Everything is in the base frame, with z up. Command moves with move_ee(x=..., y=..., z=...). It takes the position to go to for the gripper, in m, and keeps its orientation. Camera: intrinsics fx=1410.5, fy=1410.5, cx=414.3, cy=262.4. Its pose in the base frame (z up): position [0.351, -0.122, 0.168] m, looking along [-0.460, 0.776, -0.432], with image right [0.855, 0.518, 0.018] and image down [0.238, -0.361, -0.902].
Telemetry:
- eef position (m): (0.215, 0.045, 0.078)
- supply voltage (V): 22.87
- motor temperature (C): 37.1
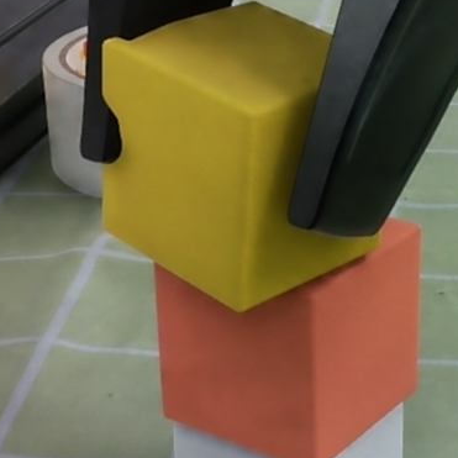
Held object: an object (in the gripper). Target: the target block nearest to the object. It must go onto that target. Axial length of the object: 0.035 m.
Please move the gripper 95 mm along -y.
move_ee(x=0.215, y=-0.050, z=0.078)
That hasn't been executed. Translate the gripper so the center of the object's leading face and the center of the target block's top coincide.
move_ee(x=0.216, y=0.057, z=0.075)
